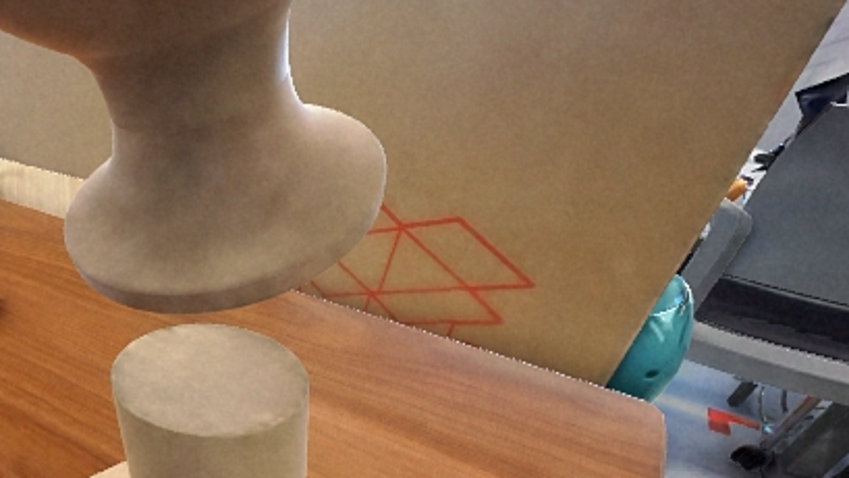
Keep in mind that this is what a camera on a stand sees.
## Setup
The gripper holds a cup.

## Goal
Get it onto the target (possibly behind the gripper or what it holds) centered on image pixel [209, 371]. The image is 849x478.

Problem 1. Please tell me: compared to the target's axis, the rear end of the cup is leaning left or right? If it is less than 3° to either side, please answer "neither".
left
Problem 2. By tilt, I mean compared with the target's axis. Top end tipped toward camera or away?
toward
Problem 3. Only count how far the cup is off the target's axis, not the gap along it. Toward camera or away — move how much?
4 mm toward the camera.
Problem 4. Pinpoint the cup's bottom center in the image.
[219, 214]
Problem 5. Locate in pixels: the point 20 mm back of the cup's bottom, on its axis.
[186, 36]
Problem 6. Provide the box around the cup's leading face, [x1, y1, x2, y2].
[76, 134, 382, 320]
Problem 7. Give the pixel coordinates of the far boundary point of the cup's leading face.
[217, 141]
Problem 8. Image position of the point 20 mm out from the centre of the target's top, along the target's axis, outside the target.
[217, 243]
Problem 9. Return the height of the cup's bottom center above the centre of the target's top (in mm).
22 mm
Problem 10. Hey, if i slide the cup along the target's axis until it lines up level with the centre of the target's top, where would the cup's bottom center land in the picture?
[210, 358]
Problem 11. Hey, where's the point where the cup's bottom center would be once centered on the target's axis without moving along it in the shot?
[219, 224]
